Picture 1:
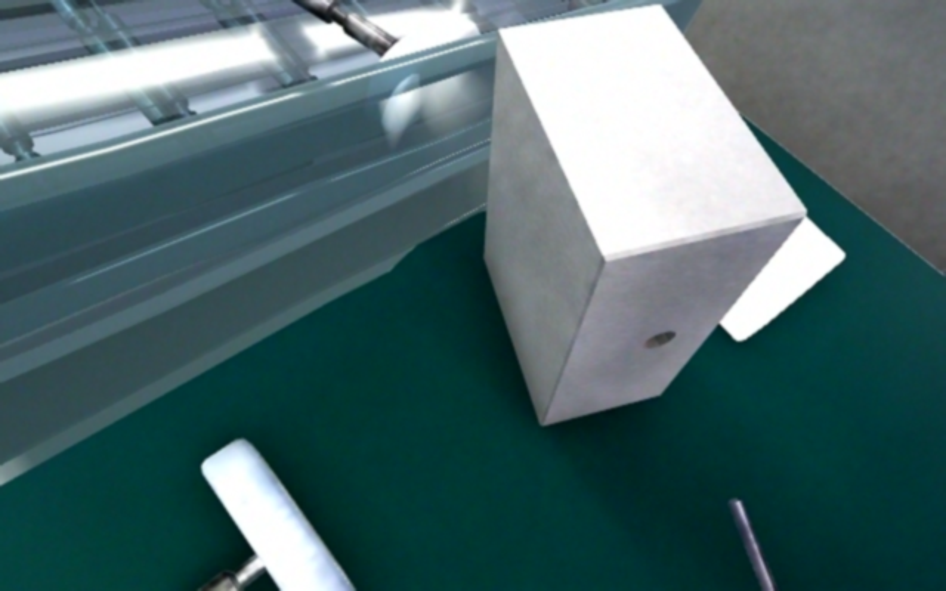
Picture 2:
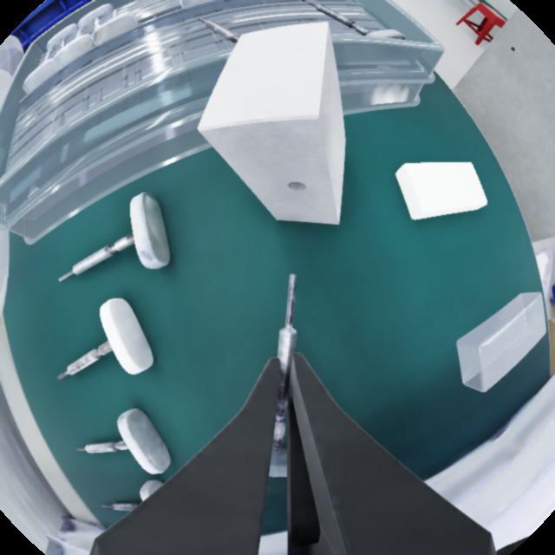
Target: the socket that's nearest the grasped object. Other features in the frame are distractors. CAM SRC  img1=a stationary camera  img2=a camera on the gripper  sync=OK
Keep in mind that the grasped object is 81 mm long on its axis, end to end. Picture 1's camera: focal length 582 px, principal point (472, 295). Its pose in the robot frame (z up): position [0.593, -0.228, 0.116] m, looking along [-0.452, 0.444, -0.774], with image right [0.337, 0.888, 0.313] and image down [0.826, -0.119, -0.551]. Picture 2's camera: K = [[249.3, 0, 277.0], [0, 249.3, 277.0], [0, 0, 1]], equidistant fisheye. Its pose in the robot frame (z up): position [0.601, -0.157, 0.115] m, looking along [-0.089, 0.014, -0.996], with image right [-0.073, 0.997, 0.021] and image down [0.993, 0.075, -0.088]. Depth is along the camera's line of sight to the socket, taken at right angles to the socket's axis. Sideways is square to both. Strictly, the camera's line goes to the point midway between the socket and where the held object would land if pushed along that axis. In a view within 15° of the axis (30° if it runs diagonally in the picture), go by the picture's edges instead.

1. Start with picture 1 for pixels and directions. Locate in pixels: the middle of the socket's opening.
(659, 340)

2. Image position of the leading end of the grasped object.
(733, 499)

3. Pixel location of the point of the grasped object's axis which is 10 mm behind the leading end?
(759, 562)

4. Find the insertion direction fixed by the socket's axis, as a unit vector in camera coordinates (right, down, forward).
[-0.26, -0.83, 0.49]

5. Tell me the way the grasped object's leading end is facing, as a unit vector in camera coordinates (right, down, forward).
[-0.27, -0.91, 0.30]

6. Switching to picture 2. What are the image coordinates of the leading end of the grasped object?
(293, 273)

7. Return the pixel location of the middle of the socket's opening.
(297, 186)

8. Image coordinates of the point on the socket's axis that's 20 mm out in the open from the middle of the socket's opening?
(288, 243)

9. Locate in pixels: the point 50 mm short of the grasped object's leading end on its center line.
(280, 407)

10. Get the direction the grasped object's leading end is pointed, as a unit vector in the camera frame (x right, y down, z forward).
[0.08, -0.99, -0.09]

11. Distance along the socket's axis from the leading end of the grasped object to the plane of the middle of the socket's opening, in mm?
28.6 mm

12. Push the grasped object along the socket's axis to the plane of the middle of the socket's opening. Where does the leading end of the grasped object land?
(305, 192)

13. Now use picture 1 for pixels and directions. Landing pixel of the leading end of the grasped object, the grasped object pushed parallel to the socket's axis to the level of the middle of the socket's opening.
(661, 348)

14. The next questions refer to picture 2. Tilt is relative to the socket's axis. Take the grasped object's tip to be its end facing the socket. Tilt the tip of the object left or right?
Right

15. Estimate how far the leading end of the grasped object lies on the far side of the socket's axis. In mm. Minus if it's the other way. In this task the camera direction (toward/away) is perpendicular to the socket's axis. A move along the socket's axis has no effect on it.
3.7

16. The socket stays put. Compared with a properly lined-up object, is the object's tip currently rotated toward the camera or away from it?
The tip is rotated 10.7° toward the camera.

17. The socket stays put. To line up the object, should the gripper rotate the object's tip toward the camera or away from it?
Rotate the tip 10.7° away from the camera.
